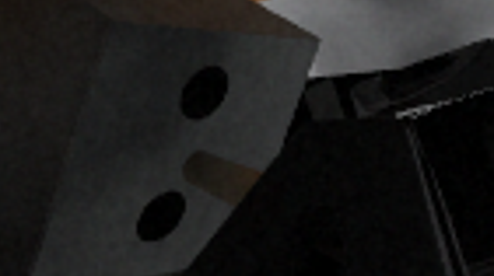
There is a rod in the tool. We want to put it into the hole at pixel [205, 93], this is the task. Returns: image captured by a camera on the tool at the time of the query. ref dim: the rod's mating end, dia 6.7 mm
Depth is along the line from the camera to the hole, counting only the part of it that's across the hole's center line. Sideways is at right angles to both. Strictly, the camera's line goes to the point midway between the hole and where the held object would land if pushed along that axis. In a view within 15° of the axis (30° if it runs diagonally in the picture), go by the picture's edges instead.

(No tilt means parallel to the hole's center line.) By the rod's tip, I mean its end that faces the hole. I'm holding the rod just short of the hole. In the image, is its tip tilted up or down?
Down

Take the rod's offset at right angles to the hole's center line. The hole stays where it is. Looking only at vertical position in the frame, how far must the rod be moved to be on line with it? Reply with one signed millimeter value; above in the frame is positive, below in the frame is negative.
+9 mm

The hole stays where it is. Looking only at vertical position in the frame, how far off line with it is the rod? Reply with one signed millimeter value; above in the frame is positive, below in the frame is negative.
-9 mm

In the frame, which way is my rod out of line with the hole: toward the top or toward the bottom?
bottom
